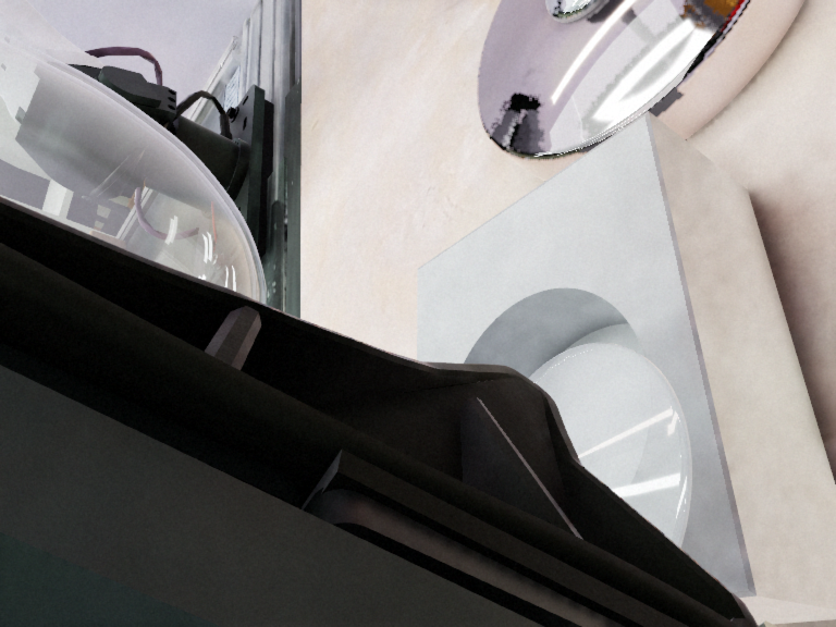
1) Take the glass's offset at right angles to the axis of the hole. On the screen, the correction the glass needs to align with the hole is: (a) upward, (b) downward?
(a) upward
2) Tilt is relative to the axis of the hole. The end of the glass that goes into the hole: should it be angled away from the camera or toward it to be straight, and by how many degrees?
Away from the camera, 11°
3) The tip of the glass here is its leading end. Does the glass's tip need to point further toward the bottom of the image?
No
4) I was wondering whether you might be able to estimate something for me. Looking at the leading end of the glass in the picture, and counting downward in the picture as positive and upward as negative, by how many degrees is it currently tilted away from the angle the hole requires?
+4°
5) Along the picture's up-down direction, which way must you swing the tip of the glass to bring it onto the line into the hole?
Upward
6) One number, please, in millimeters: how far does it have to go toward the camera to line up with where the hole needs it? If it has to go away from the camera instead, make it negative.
-27 mm
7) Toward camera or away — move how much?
27 mm away from the camera.
